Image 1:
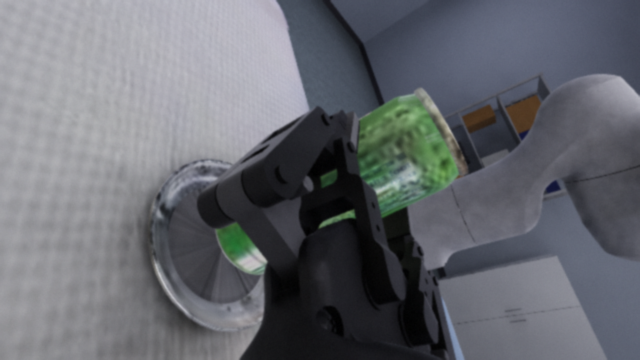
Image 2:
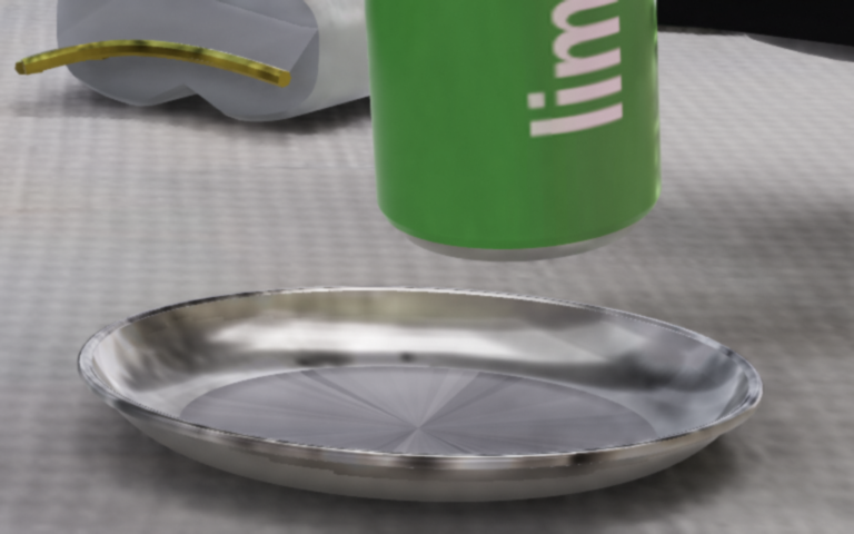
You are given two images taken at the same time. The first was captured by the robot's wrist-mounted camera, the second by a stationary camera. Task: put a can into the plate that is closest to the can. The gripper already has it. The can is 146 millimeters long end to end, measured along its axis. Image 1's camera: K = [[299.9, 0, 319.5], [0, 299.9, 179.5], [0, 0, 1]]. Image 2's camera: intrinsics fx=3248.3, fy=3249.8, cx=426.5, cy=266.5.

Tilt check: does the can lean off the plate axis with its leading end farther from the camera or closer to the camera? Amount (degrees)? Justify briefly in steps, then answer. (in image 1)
Leading end at (241, 237)
50 mm back along its center line: (300, 206)
If it were straight, that would be at (298, 215)
The difference has a component of 6.3 px farther from the camera
At about 0.86 px/mm, that's 6.3 / 0.86 = 7.3 mm
Its rear end leans asin(7.3 / 50) = 8° that way, so its leading end points closer to the camera
Answer: closer, 8 deg
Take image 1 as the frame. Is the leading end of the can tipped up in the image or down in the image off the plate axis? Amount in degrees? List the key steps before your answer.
Leading end at (241, 237)
50 mm back along its center line: (300, 206)
If it were straight, that would be at (298, 215)
The difference has a component of 7.5 px up in the image
At about 1.59 px/mm, that's 7.5 / 1.59 = 4.7 mm
Its rear end leans asin(4.7 / 50) = 5° that way, so its leading end points down in the image
Answer: down, 5 deg
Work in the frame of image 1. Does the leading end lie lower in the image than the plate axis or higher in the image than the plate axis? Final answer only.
lower
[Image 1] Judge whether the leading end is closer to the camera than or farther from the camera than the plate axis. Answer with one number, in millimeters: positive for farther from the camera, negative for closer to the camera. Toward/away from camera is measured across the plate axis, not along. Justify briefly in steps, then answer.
Image 1: leading end at (241, 237), plate at (234, 237)
Image 2: leading end at (520, 219), plate at (420, 363)
Let g be the gap along the axis, d the offset away from image 1's camera, and s the offset downward in image 1
s ≈ 2.1 mm
In image 1 it looks 4.2 mm out along the axis: 0.7 g + 0.71 d = 4.2
In image 2 it looks 29.6 mm out along the axis: 0.97 g - 0.1 d + 0.22 s = 29.6
Solving: g = 27.8 mm, d = -21.5 mm
Answer: -21.5
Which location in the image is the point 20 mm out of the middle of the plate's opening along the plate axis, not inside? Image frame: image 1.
(252, 229)
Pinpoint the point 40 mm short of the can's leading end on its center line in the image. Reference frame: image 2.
(511, 27)
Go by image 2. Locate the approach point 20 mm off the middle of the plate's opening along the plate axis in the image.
(424, 264)
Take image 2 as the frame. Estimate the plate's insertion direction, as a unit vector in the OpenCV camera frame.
[-0.04, 0.98, 0.22]
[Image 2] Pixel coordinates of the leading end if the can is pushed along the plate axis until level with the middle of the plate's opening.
(513, 354)
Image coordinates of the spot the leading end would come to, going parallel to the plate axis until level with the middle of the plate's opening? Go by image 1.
(215, 247)
